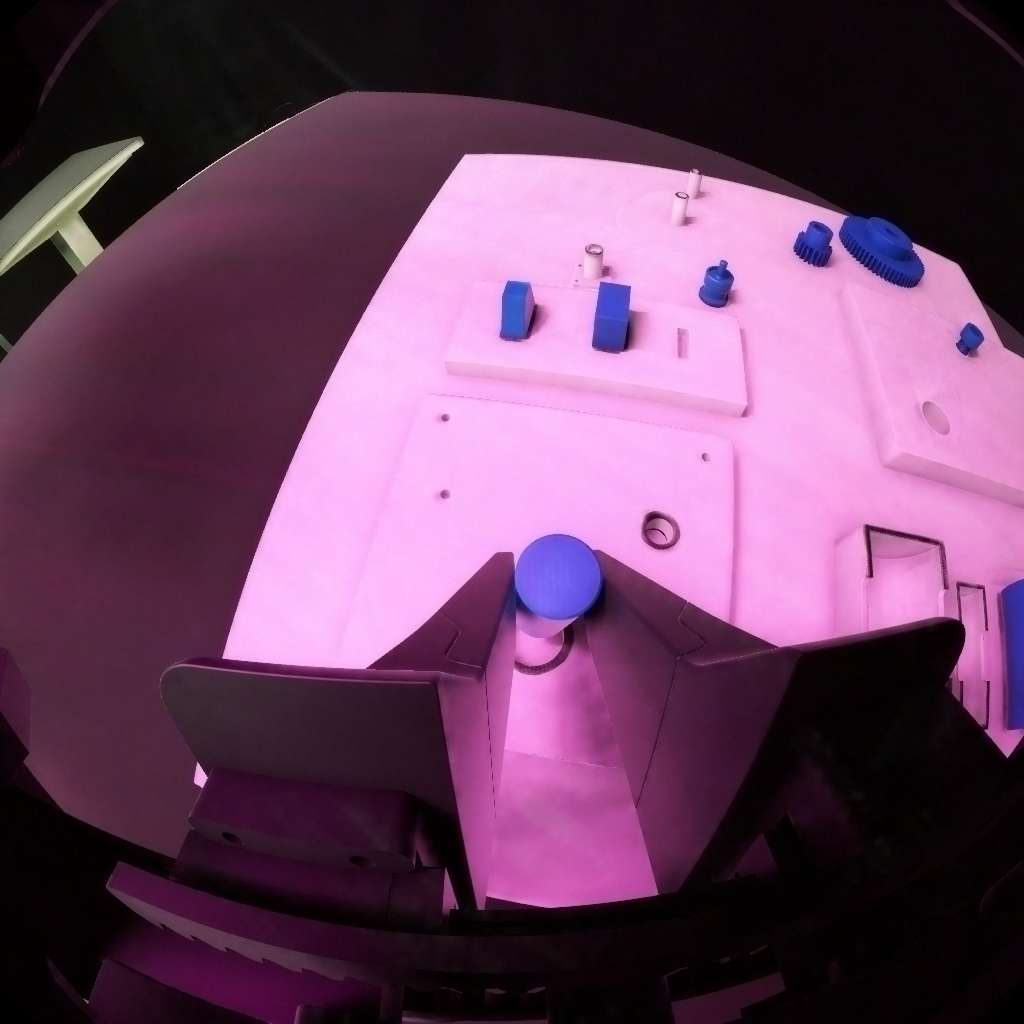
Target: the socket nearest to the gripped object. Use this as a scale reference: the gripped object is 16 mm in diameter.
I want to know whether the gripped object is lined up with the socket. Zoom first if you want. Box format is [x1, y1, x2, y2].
[410, 470, 650, 710]
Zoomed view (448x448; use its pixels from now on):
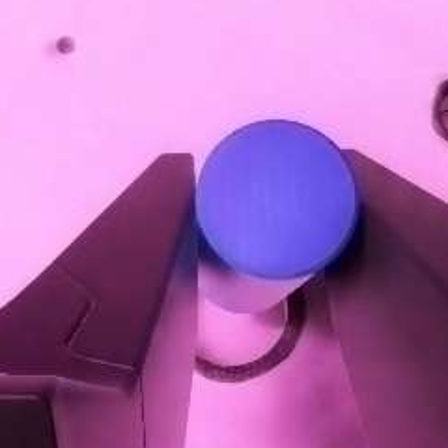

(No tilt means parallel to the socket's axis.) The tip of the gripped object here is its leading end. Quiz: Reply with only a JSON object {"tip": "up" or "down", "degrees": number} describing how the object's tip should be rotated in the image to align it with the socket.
{"tip": "down", "degrees": 5}

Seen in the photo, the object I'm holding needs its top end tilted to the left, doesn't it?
Yes

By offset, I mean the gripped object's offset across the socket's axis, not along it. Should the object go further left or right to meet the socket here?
left

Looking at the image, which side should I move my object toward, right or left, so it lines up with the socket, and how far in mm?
Left, 2.1 mm

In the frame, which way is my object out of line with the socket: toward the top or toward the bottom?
top

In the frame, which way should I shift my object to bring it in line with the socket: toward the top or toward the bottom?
bottom

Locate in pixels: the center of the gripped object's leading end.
(244, 261)

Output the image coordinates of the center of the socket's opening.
(230, 309)

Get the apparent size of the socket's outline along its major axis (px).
115 px

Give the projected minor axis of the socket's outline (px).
110 px

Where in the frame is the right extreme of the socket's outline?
(288, 307)

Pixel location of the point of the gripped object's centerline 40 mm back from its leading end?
(269, 214)

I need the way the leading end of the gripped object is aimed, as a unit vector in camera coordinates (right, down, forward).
[-0.01, 0.32, 0.95]

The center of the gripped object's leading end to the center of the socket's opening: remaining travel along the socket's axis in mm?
Hard to tell when looking along the axis: probably 0 to 11 mm. A side view would help.

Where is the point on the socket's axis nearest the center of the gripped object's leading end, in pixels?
(230, 307)

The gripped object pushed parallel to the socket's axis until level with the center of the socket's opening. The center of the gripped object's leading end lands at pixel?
(244, 263)
